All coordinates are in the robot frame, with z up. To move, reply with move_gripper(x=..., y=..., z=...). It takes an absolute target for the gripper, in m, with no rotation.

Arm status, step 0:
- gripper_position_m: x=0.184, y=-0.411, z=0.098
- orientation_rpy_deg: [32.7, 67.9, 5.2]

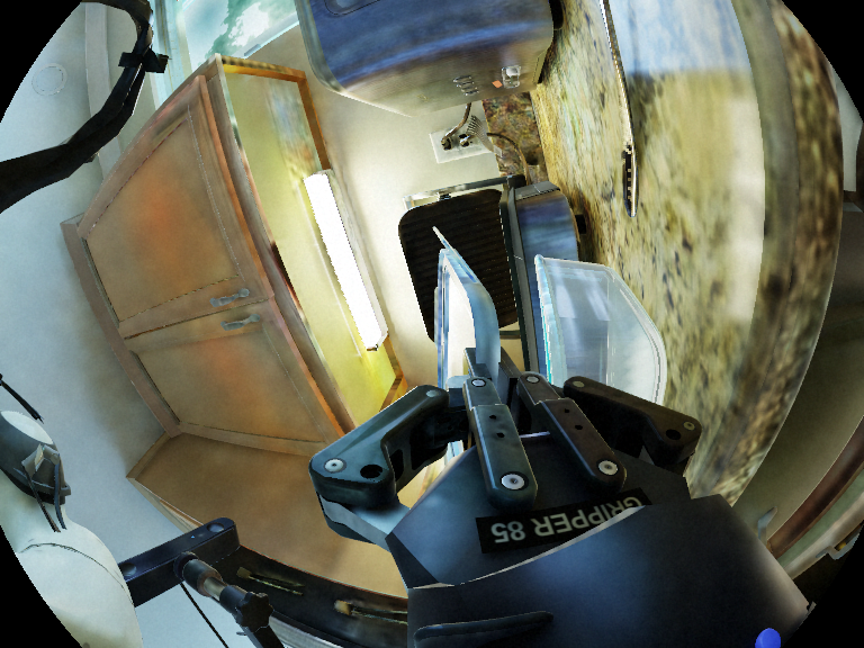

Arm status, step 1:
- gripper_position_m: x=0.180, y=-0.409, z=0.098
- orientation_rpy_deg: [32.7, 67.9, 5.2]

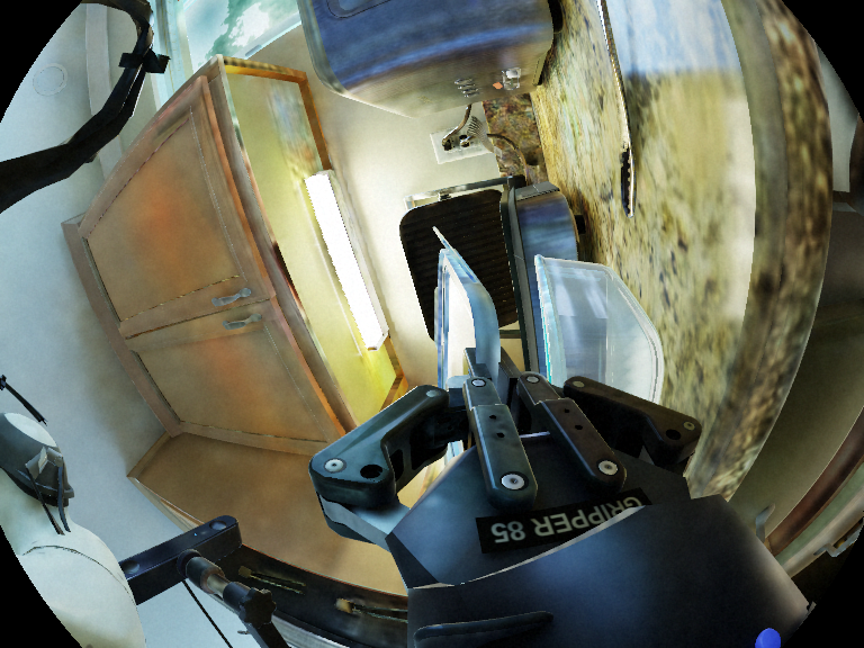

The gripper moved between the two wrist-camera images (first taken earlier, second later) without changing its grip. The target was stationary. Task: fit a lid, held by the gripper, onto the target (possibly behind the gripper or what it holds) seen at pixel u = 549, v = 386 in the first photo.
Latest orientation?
[32.7, 67.9, 5.2]
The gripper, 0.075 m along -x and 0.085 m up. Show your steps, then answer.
Now at x=0.180, y=-0.409, z=0.098
Move by x=-0.075, y=0.000, z=0.085
x: 0.180 - 0.075 = 0.105
y: -0.409 + 0.000 = -0.409
z: 0.098 + 0.085 = 0.183
Answer: move_gripper(x=0.105, y=-0.409, z=0.183)
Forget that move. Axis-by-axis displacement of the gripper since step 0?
x=-0.004, y=0.002, z=0.000
